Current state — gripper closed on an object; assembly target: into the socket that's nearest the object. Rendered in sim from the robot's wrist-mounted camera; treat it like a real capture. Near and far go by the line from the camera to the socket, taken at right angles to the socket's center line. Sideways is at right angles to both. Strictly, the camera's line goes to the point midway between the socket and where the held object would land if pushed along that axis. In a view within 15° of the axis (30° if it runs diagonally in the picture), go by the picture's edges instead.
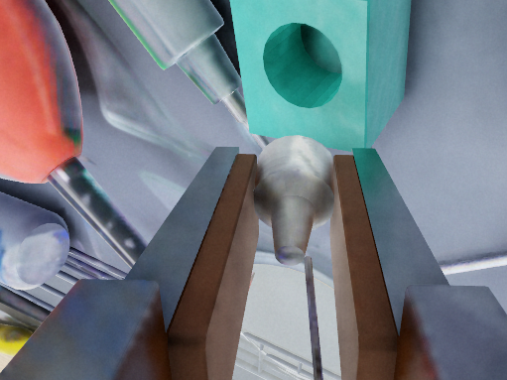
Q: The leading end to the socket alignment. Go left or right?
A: left
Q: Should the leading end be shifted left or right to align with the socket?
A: left
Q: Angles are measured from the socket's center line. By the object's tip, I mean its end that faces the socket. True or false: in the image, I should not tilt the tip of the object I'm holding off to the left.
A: True
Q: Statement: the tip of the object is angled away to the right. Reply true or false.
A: false
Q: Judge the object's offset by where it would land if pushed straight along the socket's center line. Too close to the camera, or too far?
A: Too far.
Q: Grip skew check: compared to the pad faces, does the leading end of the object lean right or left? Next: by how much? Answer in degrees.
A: right, 1 deg
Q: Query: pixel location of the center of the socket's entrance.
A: x=301, y=67
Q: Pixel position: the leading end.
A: x=296, y=168
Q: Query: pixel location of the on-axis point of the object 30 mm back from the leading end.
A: x=285, y=316
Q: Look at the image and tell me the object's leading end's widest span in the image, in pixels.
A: 77 px
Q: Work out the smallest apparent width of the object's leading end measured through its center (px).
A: 62 px
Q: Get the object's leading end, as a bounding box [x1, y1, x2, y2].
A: [257, 135, 334, 197]
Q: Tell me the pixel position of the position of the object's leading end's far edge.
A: x=275, y=192
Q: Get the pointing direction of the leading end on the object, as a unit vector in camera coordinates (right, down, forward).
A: [0.06, -0.71, 0.70]
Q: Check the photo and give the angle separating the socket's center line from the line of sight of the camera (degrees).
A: 34 deg
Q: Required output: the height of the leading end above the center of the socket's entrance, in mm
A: 19 mm
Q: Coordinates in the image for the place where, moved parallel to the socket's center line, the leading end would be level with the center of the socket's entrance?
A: x=339, y=114
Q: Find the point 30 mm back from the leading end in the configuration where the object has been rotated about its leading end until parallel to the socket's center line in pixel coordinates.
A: x=194, y=292
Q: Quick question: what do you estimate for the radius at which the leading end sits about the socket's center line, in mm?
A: 11 mm
